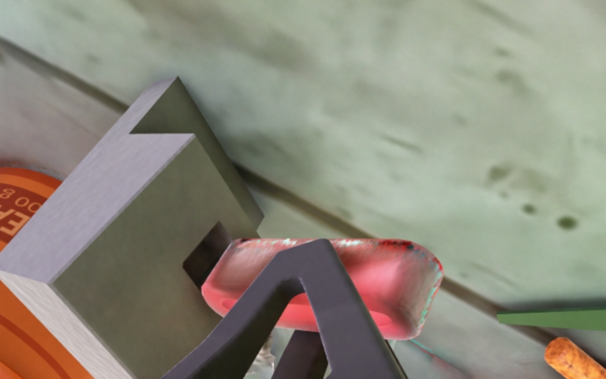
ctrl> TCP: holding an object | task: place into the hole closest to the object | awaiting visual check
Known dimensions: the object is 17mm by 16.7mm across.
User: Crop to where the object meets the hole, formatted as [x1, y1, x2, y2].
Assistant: [130, 99, 410, 379]
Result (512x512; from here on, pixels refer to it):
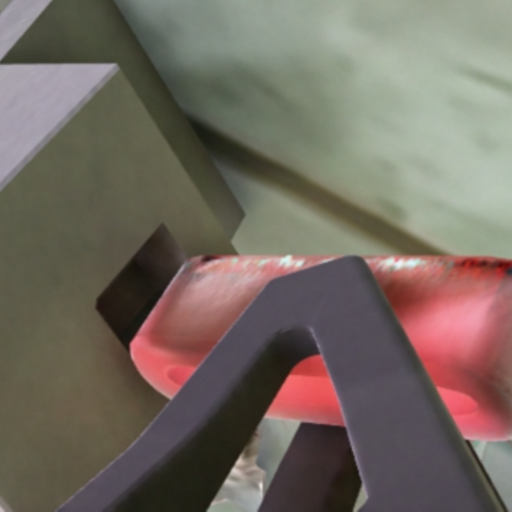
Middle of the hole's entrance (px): [157, 302]
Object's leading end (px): [164, 332]
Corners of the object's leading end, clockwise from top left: [175, 271], [206, 313], [153, 395], [119, 353]
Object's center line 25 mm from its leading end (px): [290, 339]
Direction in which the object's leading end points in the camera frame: [-0.79, 0.04, 0.61]
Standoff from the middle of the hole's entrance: 2.7 mm
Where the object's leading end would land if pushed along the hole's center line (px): [153, 330]
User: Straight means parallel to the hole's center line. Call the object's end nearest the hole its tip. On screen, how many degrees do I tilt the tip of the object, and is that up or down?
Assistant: 6°, up
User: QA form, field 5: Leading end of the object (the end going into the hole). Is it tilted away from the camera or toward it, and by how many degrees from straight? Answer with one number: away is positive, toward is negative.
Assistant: -3°
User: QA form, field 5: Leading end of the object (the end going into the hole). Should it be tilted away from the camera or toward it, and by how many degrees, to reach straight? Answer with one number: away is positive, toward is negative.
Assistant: 3°
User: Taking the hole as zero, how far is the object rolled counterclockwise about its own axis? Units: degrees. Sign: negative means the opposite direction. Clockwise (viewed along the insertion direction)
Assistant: 1
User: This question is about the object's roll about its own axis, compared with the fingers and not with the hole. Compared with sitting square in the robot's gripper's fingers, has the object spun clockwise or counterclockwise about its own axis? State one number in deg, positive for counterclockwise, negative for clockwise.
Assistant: 1
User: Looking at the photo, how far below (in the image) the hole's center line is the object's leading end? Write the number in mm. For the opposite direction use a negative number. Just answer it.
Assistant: 4.3
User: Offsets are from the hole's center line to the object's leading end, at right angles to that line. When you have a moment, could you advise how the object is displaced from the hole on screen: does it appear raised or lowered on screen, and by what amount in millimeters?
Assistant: Lowered, 4.3 mm
